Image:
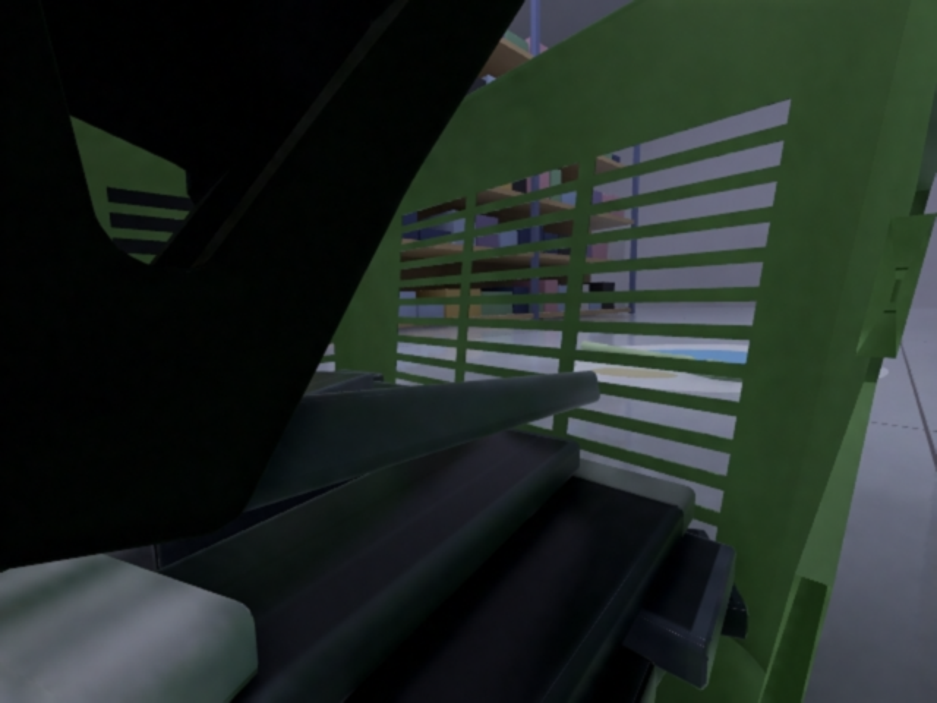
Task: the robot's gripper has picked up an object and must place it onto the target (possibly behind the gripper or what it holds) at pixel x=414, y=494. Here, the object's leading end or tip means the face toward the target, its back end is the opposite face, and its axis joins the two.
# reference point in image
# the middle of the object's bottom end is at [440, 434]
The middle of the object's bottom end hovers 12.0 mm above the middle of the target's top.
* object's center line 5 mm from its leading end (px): [437, 406]
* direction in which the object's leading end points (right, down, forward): [0.14, 0.98, -0.11]
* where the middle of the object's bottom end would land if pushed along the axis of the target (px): [442, 497]
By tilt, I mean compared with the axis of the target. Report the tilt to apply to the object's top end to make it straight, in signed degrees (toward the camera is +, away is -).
+14°
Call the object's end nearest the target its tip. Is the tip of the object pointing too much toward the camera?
Yes
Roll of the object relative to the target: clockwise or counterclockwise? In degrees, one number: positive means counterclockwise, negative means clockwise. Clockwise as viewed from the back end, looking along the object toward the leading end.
2
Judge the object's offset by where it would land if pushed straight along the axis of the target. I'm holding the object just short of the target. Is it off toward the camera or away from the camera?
It's off toward the camera.
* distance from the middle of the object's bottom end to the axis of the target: 6 mm
